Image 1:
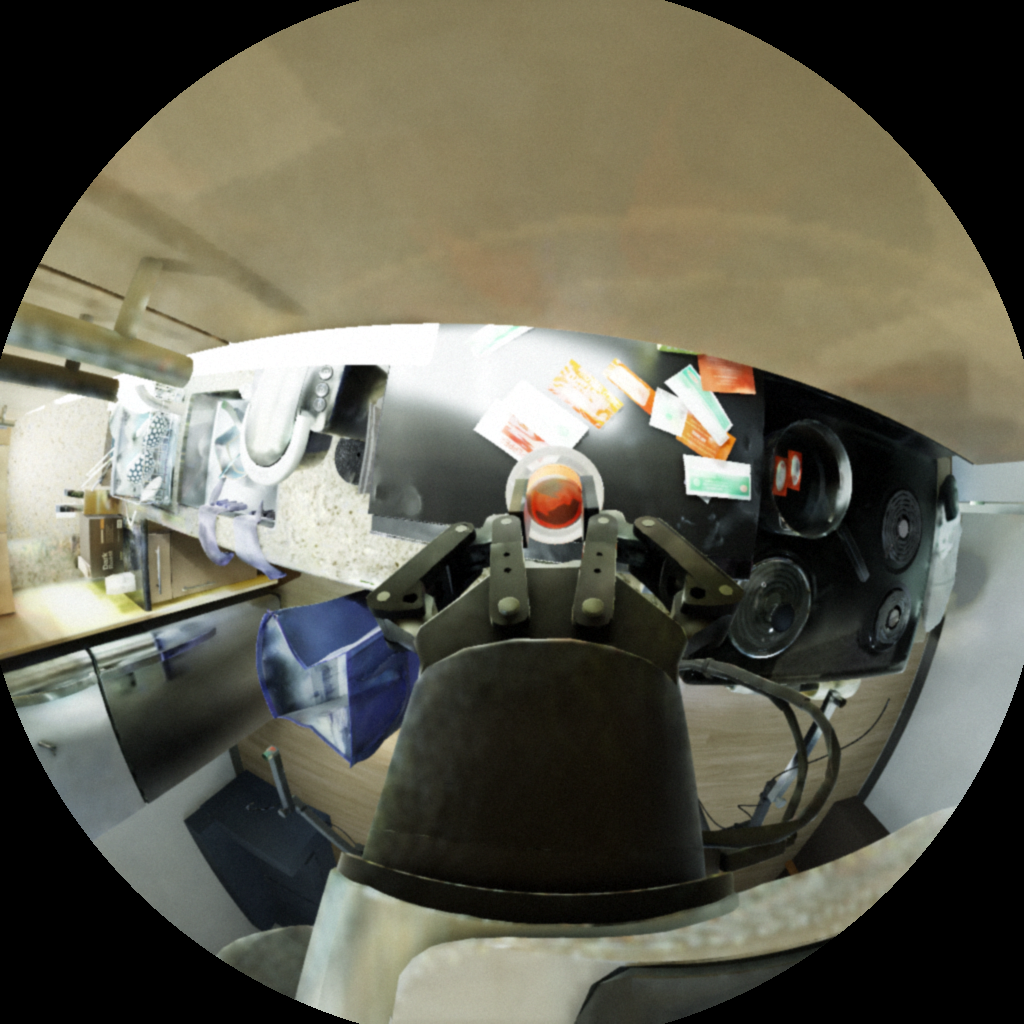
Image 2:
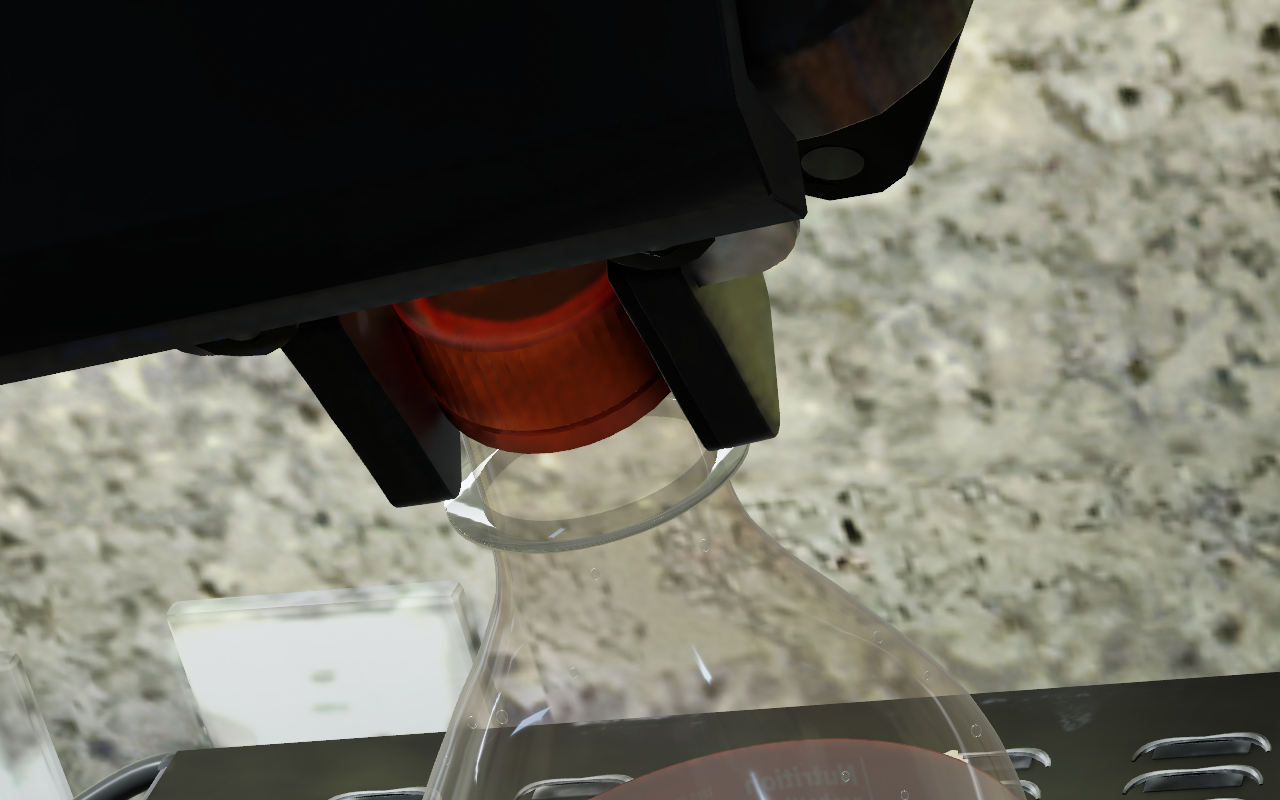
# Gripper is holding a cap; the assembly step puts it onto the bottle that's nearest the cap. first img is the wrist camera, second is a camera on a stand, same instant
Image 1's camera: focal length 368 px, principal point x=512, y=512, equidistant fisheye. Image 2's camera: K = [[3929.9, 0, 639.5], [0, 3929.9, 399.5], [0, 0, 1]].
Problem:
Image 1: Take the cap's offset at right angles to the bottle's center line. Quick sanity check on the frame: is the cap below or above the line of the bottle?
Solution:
Above

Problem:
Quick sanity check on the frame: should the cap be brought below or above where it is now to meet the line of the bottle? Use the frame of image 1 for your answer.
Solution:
Below

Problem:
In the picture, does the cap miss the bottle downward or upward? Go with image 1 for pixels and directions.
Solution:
It misses upward in the picture.

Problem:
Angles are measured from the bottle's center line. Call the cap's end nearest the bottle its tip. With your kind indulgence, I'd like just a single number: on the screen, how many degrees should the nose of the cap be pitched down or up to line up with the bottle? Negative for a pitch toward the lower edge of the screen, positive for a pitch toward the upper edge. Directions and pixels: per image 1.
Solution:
-23°
